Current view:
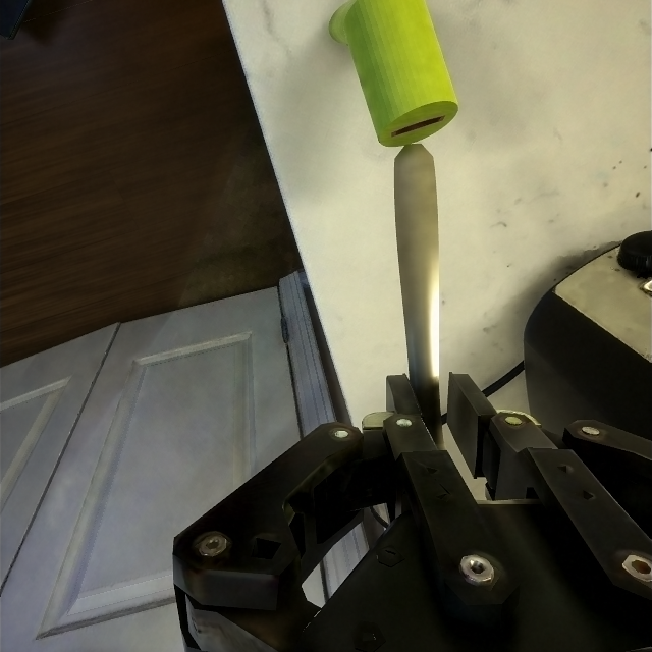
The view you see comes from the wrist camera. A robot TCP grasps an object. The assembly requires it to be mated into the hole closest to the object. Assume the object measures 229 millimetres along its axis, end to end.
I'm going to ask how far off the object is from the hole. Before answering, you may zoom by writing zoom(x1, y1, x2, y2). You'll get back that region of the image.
zoom(290, 50, 530, 290)
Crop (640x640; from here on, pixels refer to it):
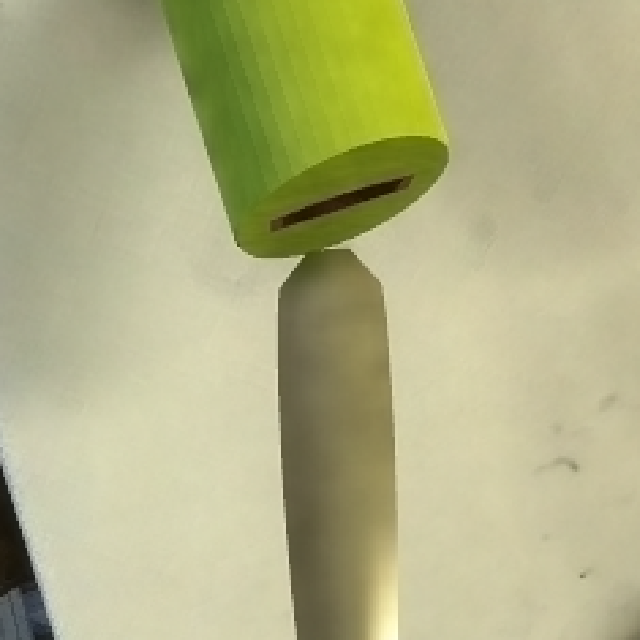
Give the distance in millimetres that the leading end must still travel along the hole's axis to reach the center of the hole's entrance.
6.7 mm
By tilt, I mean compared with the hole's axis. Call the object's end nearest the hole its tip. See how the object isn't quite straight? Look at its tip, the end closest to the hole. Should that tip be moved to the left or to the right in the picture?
Left
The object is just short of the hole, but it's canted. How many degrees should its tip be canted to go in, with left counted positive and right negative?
+13.5°
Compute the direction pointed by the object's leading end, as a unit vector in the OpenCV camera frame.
[-0.03, -1.00, 0.10]
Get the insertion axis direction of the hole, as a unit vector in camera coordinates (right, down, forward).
[-0.29, -0.96, 0.03]
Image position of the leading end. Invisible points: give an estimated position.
(328, 252)
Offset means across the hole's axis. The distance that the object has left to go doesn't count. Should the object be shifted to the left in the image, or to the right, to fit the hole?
It should be shifted to the right.
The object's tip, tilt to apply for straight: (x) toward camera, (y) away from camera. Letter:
x
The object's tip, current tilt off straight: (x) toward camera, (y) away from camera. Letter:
y
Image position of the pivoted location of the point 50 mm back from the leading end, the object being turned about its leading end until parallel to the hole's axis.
(425, 557)
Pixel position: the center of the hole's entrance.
(341, 201)
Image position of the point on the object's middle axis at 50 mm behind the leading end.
(343, 566)
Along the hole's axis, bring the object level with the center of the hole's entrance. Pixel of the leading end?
(315, 212)
